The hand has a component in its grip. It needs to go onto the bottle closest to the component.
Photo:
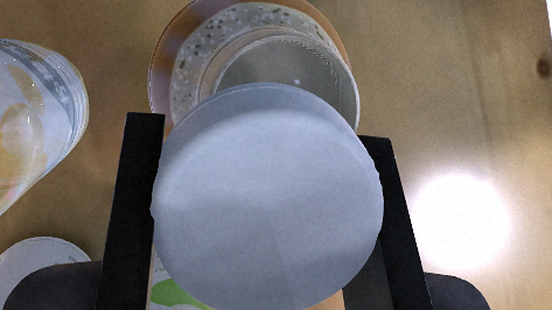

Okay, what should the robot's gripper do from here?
Tilt the component's back end 10° toward the top of the picture, pivoting on its leading end. Shift the component 6.1 mm to the right and 12.1 mm toward the top of the picture. Then push it straight on.
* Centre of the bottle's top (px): [284, 111]
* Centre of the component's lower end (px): [261, 182]
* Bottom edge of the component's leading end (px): [260, 270]
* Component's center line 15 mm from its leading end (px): [270, 220]
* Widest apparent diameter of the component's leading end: 207 px
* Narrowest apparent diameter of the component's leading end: 187 px
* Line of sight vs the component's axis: 25°
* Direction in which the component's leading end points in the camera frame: [-0.15, -0.35, 0.93]

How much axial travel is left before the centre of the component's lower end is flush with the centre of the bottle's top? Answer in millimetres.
Unclear when looking along the axis: roughly 2 to 13 mm. A look from the side would help.
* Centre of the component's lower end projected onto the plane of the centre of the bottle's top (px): [255, 170]
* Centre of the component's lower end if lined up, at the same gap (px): [293, 118]
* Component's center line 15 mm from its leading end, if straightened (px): [273, 206]
